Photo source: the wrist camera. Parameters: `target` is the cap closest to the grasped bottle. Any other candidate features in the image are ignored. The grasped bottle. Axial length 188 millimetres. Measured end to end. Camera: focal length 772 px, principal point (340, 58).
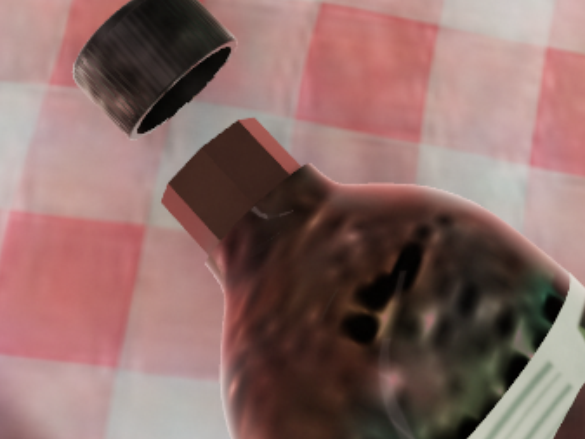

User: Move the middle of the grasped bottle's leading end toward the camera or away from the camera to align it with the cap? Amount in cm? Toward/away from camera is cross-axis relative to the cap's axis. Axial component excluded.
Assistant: away, 0.44 cm
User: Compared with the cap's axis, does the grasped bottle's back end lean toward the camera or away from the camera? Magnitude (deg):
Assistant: toward, 6 deg
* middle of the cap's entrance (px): (185, 90)
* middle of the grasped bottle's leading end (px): (208, 158)
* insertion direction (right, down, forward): [-0.70, -0.71, 0.07]
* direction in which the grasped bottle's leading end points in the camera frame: [-0.70, -0.69, 0.18]
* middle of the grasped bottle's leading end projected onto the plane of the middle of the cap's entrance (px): (159, 108)
